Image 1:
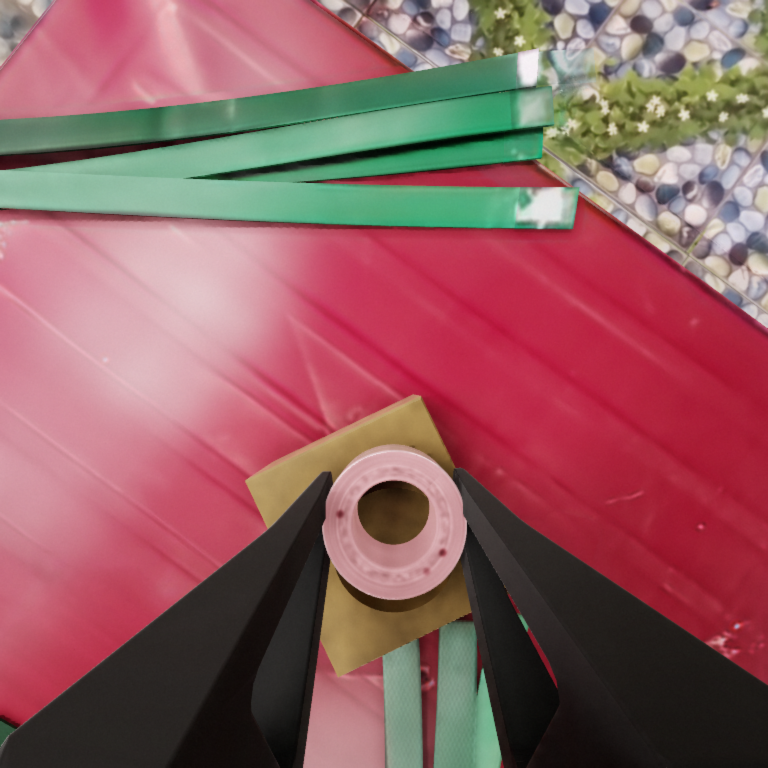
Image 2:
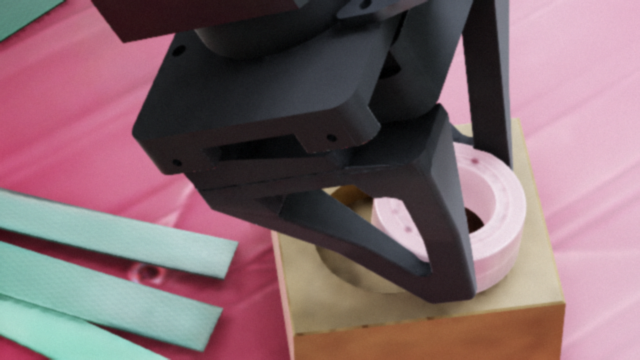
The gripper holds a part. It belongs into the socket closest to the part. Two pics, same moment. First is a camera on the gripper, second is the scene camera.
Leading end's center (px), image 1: (393, 506)
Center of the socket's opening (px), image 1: (394, 550)
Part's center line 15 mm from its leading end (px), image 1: (394, 522)
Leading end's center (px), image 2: (444, 237)
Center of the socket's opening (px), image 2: (389, 231)
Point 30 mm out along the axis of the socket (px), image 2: (389, 162)
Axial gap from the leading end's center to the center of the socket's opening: 2.9 mm
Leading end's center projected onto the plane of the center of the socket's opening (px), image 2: (444, 243)
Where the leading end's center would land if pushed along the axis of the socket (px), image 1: (393, 503)
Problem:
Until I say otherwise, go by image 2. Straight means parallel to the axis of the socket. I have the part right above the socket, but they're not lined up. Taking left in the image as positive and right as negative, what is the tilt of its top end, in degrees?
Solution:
-4°
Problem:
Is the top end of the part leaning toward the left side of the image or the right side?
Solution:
Right side
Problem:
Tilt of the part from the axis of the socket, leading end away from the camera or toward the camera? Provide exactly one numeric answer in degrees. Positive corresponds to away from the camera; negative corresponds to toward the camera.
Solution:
0
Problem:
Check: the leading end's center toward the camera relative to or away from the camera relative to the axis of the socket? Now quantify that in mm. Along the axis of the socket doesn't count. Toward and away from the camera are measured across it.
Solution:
Toward, 3.8 mm
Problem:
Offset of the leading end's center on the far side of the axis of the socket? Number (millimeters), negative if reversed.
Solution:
-3.8
